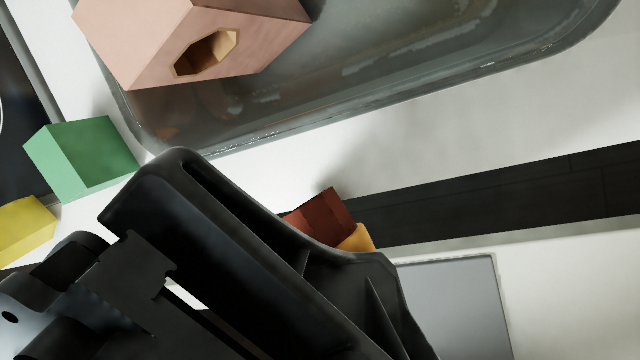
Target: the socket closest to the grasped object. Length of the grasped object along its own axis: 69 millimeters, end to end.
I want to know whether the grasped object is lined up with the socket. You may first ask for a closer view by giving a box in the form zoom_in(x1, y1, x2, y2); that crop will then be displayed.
zoom_in(110, 0, 400, 290)
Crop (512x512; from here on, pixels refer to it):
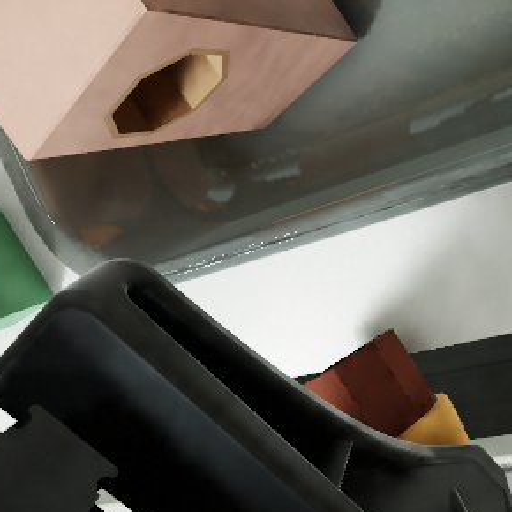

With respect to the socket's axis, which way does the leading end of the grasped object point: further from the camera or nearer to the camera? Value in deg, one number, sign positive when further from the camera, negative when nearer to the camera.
7

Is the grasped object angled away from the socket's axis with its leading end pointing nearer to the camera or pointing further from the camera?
further

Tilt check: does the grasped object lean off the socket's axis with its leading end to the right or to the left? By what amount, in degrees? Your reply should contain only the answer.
right, 1°

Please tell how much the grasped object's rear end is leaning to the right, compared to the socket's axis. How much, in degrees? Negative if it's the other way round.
-1
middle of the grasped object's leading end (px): (342, 357)
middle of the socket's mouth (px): (170, 95)
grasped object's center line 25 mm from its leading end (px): (393, 434)
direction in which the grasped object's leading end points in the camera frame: [-0.56, -0.83, 0.02]
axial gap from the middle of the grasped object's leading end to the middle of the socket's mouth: 81.5 mm
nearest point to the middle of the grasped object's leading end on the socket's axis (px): (347, 354)
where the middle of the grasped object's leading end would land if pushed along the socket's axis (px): (164, 99)
